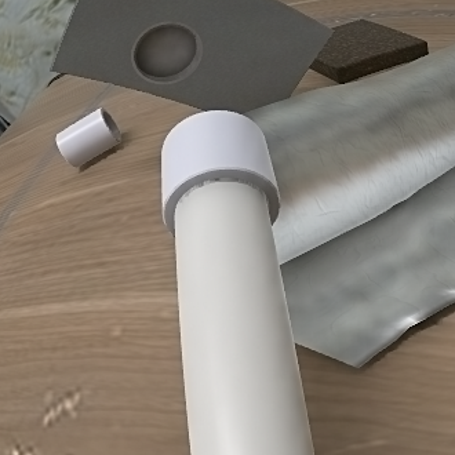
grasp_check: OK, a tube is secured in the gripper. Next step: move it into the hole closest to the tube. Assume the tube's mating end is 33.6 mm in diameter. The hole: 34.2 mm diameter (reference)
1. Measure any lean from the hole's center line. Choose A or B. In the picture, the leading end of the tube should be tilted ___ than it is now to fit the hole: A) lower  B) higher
A
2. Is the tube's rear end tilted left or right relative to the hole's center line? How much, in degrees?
8° left
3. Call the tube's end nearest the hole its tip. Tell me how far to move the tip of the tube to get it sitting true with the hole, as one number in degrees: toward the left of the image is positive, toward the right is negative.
8°
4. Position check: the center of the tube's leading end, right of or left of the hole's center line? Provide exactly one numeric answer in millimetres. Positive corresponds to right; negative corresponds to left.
0
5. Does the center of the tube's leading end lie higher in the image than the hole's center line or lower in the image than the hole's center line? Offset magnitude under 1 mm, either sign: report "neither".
Lower
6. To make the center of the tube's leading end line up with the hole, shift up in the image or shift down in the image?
Up
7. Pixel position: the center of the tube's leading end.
(214, 151)
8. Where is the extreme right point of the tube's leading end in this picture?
(266, 147)
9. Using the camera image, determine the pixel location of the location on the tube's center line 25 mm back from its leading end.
(219, 200)
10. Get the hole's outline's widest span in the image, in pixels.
67
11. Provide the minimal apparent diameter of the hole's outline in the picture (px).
56
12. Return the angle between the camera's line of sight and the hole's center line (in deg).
14
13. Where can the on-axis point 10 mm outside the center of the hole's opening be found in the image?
(169, 57)
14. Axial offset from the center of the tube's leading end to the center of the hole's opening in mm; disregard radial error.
Hard to tell when looking along the axis: probably 102 to 130 mm. A side view would help.
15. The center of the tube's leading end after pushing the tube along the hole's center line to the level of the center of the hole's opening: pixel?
(169, 67)
